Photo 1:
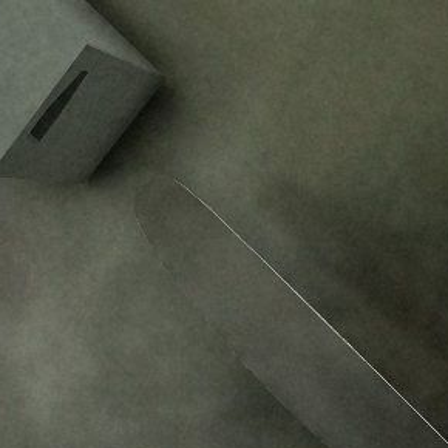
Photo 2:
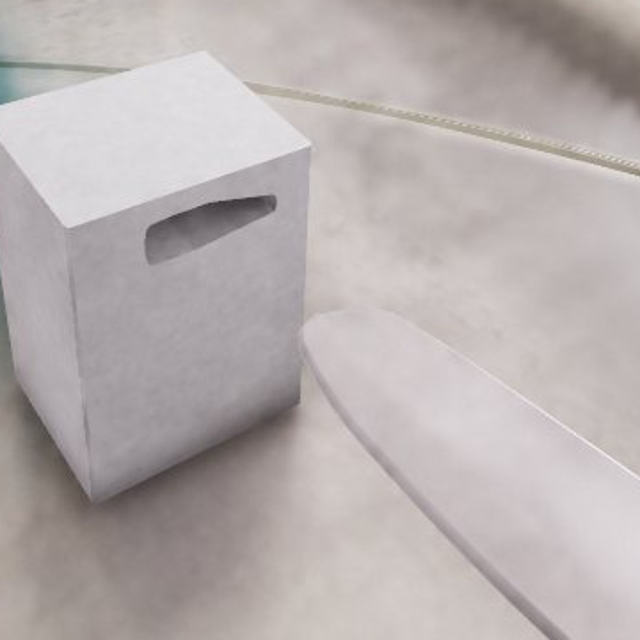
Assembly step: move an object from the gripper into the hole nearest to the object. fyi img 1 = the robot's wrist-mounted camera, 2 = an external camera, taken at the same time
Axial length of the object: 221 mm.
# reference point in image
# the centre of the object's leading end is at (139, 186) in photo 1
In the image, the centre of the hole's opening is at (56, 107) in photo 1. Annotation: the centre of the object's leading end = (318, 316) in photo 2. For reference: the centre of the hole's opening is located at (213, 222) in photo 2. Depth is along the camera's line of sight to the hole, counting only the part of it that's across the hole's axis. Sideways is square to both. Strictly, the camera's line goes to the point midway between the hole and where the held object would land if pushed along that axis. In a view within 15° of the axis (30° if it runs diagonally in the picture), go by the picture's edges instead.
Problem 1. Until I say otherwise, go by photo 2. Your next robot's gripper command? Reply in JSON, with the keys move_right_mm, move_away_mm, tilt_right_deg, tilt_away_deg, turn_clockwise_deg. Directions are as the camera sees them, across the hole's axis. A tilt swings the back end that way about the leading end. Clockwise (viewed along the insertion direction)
{"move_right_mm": -1.6, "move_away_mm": 1.8, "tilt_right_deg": -7, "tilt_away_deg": 9, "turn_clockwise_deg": 0}
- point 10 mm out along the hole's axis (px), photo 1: (92, 140)
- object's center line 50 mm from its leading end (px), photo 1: (302, 350)
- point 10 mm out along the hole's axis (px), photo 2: (252, 264)
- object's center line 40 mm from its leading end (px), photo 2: (572, 506)
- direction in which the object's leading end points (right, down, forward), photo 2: [-0.61, -0.28, 0.75]
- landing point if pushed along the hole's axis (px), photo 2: (215, 207)
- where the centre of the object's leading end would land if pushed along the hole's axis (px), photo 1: (53, 104)
